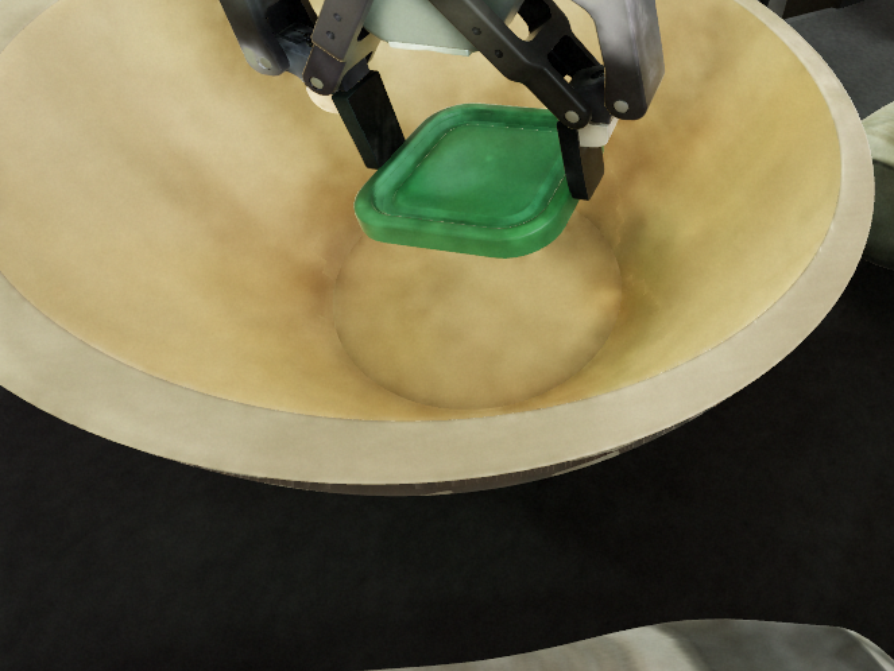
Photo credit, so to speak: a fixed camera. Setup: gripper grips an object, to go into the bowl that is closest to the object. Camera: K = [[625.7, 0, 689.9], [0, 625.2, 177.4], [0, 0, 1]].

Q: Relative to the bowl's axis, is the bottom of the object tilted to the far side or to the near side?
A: near side

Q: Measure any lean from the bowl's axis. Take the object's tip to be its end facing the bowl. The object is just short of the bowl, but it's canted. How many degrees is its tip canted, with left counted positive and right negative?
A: -12.6°

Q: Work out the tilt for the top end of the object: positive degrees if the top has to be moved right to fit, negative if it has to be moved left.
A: +12.6°

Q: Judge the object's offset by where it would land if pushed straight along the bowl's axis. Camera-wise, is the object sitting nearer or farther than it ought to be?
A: nearer
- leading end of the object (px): (489, 179)
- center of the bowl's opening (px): (491, 177)
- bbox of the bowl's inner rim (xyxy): [143, 39, 756, 441]
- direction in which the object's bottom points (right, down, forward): [0.05, 0.76, 0.64]
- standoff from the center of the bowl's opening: 11 mm
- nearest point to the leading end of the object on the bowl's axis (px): (490, 158)
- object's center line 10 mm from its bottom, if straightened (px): (488, 160)
